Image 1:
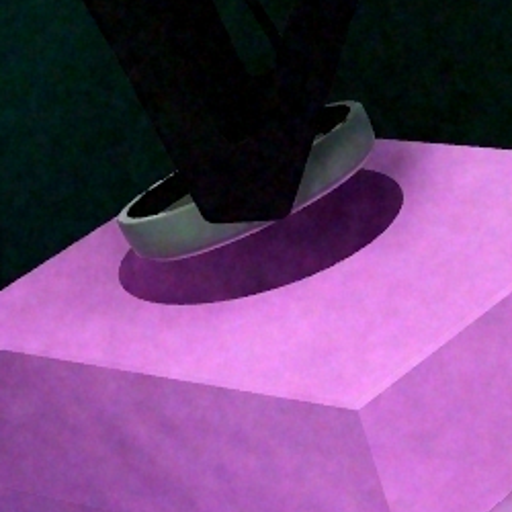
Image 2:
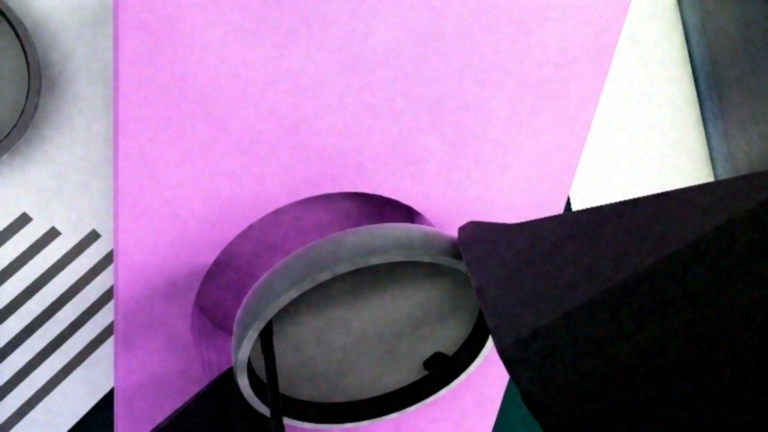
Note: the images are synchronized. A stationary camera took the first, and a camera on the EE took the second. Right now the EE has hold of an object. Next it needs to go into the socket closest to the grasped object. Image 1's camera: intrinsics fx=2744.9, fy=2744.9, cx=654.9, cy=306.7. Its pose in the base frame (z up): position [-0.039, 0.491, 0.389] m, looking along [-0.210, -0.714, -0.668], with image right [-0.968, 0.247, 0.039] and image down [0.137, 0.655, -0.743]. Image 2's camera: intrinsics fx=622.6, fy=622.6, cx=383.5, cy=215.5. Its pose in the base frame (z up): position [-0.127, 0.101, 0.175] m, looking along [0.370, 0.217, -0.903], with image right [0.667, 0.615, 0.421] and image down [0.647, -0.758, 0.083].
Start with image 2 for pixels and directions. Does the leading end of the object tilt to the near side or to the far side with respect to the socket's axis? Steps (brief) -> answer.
If it were straight, the object would be seen about 40° from end-on
It's seen about 52° from end-on
Its rear end leans 52 - 40 = 12° to the far side, so its leading end points to the near side
Final answer: Near side

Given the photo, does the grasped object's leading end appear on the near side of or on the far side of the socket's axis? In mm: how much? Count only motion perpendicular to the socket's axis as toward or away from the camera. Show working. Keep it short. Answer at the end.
Image 2: leading end at [362, 312], socket at [332, 316]
Image 1: leading end at [261, 205], socket at [260, 233]
Let g be the gap along the axis, d the offset away from image 2's camera, and s the offset to the right in image 2
s ≈ 5.4 mm
In image 2 it looks 1.7 mm out along the axis: 0.63 g + 0.78 d - 0.03 s = 1.7
In image 1 it looks 4.8 mm out along the axis: 0.93 g + 0.14 d - 0.34 s = 4.8
Solving: g = 7.7 mm, d = -3.8 mm
Final answer: 3.8 mm to the near side

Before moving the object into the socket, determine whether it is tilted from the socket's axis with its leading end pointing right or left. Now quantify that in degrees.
7° right
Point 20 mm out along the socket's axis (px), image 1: [228, 134]
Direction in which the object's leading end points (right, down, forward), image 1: [0.40, 0.87, 0.27]
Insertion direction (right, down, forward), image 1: [0.23, 0.87, 0.43]
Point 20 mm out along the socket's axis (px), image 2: [362, 384]
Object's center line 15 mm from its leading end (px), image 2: [384, 380]
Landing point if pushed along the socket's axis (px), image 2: [351, 290]
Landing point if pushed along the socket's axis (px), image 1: [273, 243]

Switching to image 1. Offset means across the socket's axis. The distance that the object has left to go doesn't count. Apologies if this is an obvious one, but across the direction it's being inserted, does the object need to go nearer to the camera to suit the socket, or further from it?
further

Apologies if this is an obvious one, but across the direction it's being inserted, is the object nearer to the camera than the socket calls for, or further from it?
nearer
